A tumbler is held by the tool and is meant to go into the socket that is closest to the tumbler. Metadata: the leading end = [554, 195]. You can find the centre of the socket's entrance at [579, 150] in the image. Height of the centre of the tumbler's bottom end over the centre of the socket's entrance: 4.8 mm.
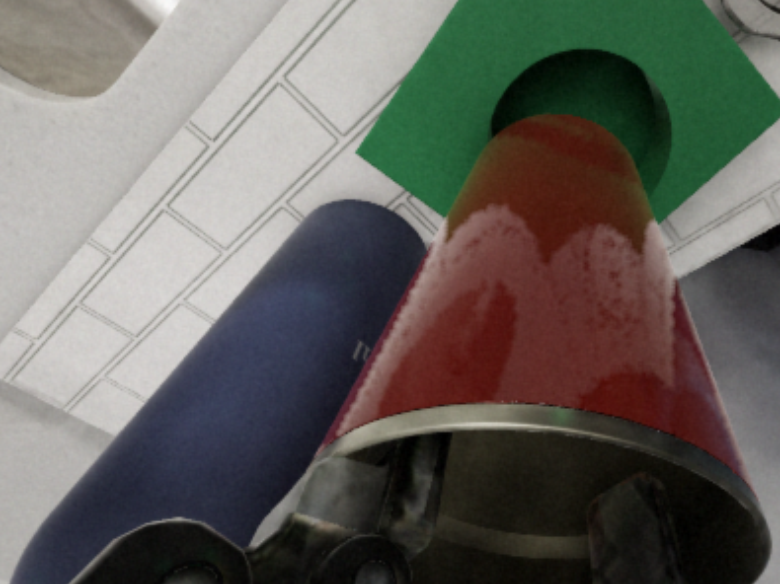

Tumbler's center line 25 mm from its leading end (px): [551, 228]
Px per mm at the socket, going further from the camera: 2.4
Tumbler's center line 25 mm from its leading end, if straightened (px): [557, 223]
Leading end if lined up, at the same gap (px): [580, 154]
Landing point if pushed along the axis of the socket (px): [553, 191]

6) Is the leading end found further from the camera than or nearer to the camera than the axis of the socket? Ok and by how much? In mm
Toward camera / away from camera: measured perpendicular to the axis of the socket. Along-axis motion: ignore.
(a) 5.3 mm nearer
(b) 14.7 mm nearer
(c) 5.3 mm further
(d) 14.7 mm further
d

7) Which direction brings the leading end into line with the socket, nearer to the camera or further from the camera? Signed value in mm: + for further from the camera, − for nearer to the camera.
-14.7

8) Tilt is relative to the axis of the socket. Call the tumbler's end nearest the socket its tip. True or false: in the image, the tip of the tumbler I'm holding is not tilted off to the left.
True

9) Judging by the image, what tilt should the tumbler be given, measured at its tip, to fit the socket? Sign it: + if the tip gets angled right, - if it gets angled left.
-5.8°

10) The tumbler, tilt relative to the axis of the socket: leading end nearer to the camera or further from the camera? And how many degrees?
Nearer, 4.0°

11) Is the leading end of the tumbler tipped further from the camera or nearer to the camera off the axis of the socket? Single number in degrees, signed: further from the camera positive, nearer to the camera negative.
-4.0
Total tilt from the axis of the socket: 7.0°
